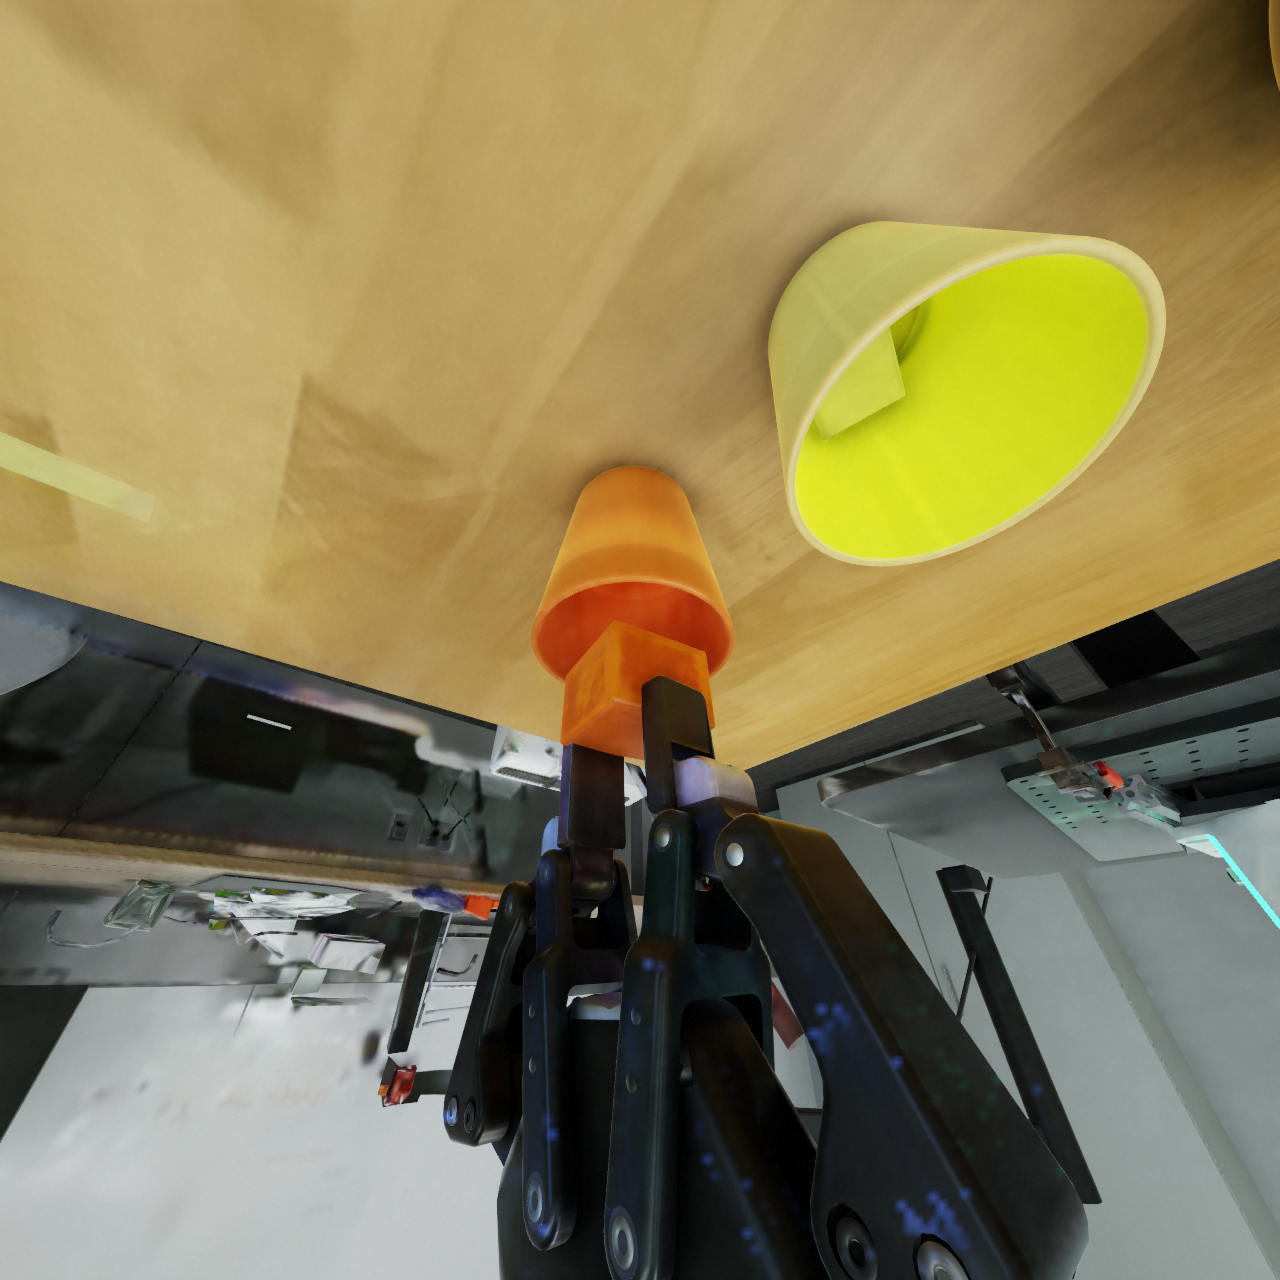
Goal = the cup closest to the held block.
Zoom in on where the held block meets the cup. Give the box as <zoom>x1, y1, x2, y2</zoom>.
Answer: <zoom>380, 430, 770, 820</zoom>
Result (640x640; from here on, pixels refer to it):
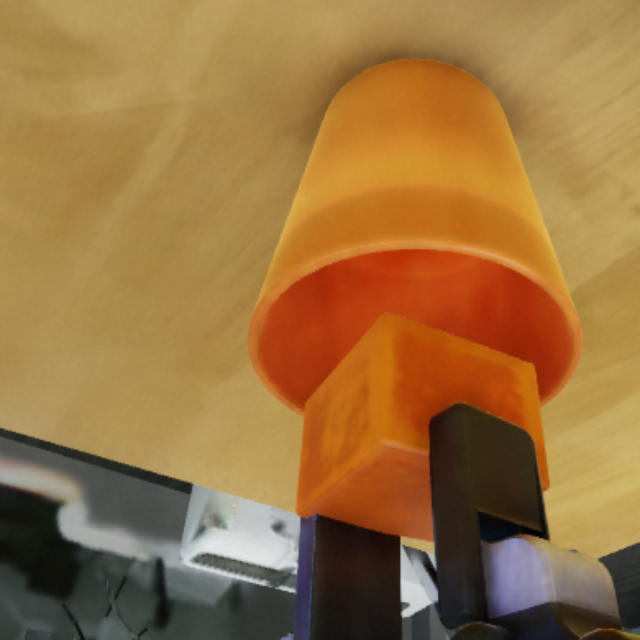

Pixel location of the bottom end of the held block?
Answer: (416, 383)

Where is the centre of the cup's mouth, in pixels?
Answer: (415, 359)

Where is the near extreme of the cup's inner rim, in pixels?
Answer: (414, 249)

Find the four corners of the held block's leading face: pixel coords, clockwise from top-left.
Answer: (385, 307), (537, 362), (439, 441), (301, 402)

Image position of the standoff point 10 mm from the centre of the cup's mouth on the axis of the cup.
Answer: (415, 395)

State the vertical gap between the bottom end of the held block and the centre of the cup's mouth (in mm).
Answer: 12.4

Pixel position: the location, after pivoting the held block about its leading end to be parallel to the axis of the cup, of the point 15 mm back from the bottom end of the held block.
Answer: (416, 444)

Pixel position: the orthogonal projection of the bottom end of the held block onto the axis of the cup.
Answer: (415, 404)

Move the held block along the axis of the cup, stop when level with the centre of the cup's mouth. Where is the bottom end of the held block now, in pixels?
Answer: (415, 337)

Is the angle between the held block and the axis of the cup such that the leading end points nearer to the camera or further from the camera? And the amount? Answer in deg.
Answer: 1° nearer

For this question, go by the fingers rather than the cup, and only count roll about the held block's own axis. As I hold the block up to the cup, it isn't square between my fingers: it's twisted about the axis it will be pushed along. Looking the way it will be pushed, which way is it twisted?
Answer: Counterclockwise

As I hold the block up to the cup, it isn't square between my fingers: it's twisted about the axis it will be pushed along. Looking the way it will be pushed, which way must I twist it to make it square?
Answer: Clockwise

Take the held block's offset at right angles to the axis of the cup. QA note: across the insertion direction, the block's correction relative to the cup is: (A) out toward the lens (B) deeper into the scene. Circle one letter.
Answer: B
